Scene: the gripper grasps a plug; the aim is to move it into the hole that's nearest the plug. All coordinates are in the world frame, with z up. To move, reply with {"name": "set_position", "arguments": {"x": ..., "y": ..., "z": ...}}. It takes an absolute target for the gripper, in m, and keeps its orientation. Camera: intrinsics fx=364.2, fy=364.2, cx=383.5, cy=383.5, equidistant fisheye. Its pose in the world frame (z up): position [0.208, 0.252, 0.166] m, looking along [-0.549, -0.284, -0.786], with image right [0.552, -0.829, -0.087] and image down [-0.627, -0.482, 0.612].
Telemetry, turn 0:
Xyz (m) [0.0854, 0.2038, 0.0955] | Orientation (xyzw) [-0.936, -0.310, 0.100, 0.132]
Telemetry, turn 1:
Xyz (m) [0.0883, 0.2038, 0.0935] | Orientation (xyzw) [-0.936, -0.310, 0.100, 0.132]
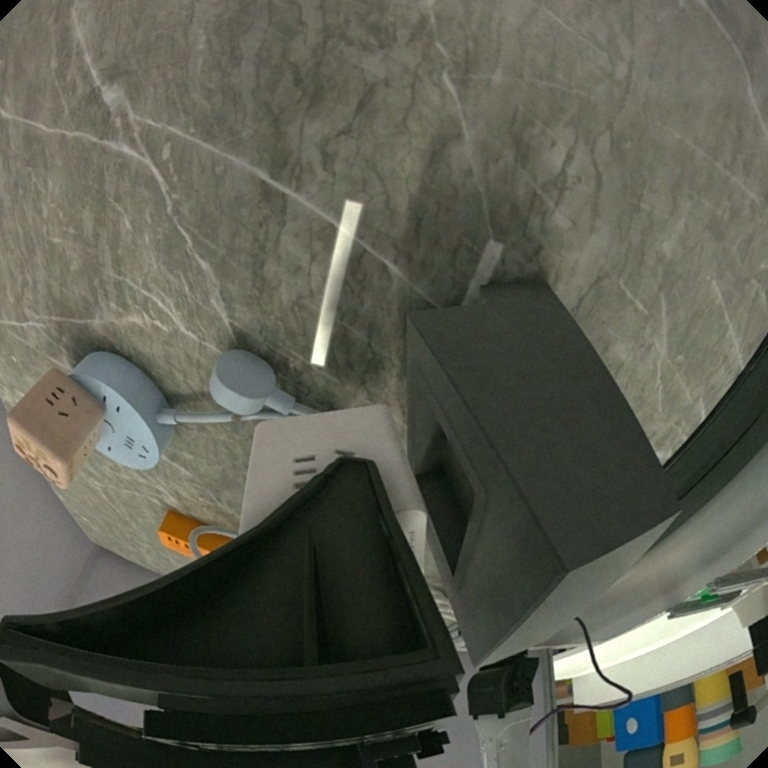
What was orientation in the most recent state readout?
[-0.936, -0.310, 0.100, 0.132]
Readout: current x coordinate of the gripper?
0.0883
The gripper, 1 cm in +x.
{"name": "set_position", "arguments": {"x": 0.0983, "y": 0.2038, "z": 0.0935}}
